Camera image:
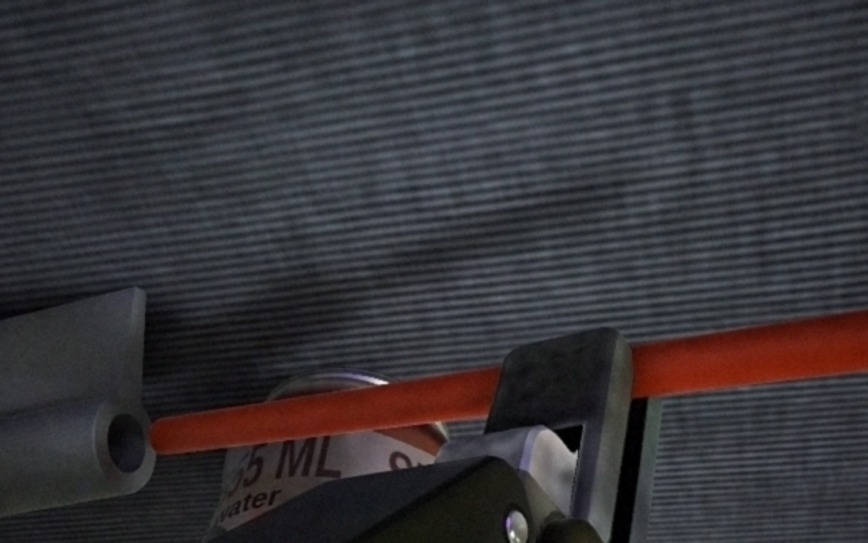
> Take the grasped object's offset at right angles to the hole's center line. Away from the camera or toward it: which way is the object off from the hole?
away
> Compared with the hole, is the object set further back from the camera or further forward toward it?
Further back
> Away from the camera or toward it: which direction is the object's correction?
Toward the camera.
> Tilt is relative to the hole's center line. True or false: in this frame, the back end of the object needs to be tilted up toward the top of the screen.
True
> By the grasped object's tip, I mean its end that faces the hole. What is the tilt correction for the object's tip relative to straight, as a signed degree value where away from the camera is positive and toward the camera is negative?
-18.2°
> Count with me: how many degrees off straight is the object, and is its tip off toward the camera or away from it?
18.2 degrees, away from the camera.
